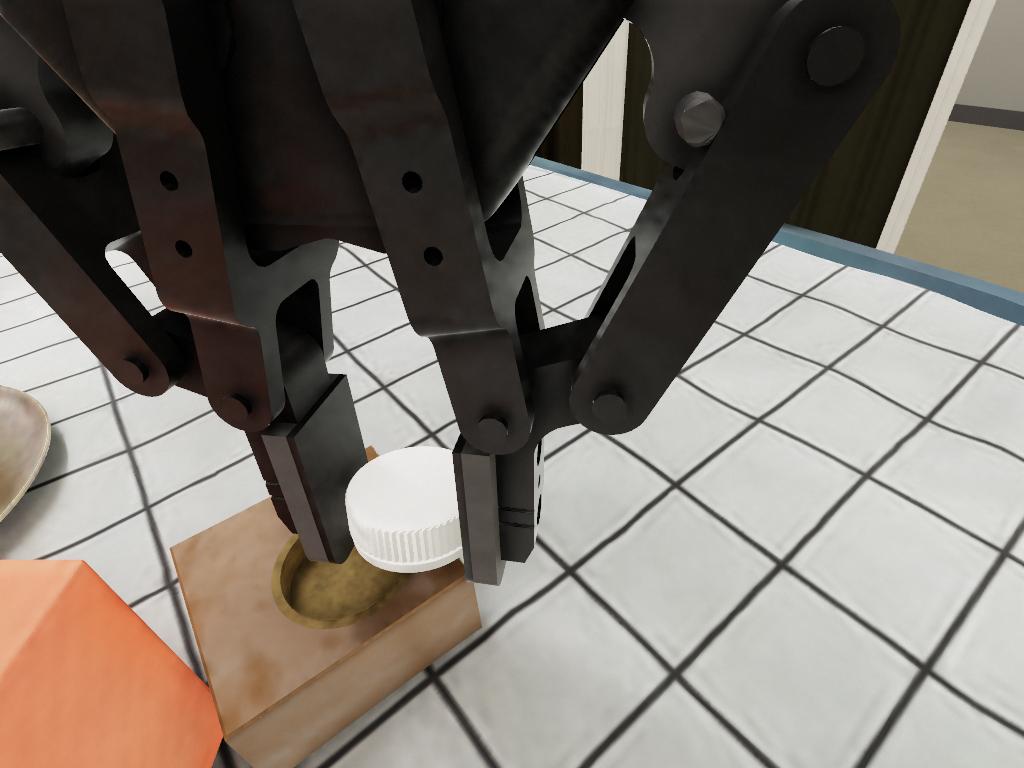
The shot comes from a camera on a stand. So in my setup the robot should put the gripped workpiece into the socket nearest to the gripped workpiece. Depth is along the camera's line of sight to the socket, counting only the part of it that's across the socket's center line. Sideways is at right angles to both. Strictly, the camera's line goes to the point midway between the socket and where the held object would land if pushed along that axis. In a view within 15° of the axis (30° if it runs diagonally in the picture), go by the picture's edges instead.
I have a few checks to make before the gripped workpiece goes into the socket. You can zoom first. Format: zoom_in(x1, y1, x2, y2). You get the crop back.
zoom_in(150, 280, 620, 750)
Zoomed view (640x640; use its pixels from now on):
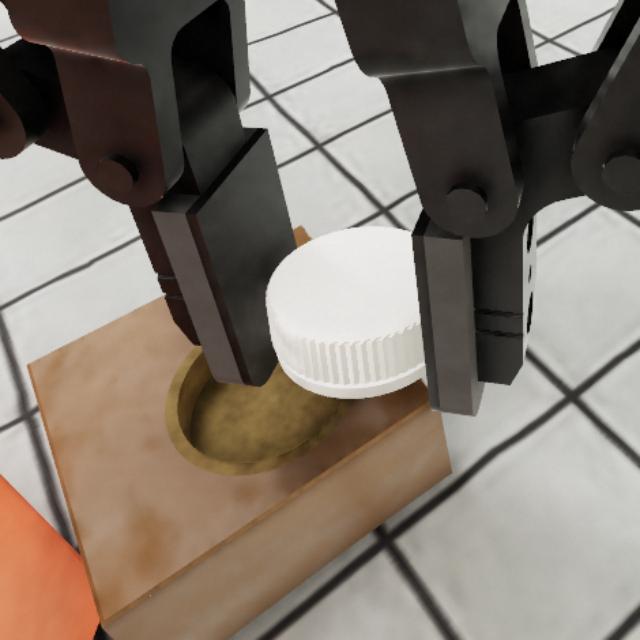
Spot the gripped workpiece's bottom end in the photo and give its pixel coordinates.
x=366, y=332
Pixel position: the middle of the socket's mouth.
x=264, y=381
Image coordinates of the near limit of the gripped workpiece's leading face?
x=396, y=392
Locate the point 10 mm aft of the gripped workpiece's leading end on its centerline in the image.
x=360, y=285
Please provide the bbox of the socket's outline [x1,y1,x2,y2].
[177, 312, 349, 463]
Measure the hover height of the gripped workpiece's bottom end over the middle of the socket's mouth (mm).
14.8
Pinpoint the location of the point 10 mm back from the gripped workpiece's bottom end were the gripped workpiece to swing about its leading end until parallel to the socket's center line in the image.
x=355, y=294
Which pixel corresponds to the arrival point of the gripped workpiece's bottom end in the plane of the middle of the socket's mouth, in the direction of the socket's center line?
x=380, y=382
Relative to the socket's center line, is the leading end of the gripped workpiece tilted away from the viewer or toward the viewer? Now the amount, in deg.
9.2 degrees toward
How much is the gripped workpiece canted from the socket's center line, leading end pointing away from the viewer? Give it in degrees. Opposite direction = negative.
-9.2
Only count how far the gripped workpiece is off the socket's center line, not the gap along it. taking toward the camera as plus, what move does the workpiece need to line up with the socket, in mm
-10.4 mm
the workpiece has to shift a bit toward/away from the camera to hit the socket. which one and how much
away, 10.4 mm
